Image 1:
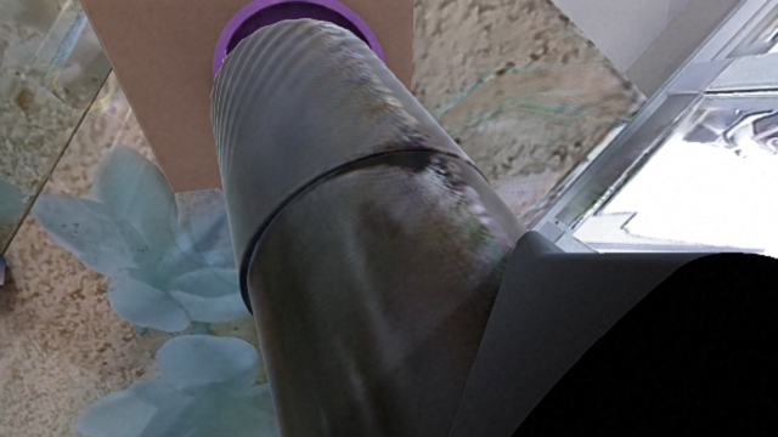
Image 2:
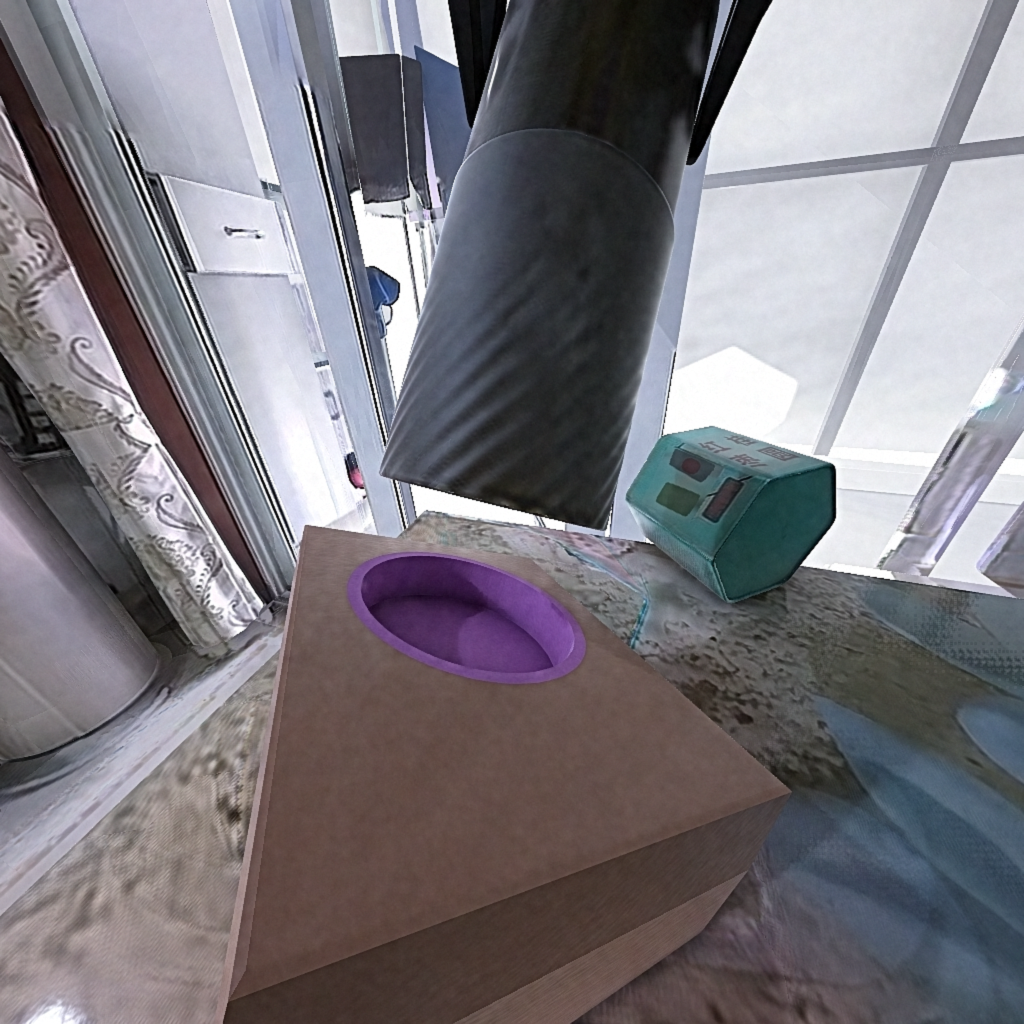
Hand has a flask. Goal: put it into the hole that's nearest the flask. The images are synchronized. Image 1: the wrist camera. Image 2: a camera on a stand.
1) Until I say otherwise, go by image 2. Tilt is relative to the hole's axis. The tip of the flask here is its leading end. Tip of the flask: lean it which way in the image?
Left
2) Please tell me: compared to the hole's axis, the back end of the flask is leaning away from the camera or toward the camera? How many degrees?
away, 10°
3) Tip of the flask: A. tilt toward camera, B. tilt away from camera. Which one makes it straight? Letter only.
B
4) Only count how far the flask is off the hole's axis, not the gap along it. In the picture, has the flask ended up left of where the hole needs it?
Yes
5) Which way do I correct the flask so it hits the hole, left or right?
right
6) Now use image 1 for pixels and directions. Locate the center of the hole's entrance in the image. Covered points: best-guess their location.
[304, 85]
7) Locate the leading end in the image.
[306, 113]
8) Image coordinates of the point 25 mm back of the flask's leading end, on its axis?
[320, 141]
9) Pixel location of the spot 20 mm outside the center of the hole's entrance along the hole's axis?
[306, 102]
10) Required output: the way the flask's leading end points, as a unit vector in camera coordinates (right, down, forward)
[-0.37, -0.64, 0.67]
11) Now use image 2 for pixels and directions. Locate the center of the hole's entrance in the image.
[472, 601]
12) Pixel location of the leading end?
[493, 503]
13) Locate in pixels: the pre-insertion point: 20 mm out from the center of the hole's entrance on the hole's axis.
[488, 552]
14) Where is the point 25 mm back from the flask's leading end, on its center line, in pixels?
[511, 435]
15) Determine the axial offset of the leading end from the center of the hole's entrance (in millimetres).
38.6 mm
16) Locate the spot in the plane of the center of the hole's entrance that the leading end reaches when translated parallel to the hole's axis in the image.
[463, 600]
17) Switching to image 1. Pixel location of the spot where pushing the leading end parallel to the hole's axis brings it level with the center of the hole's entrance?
[303, 78]
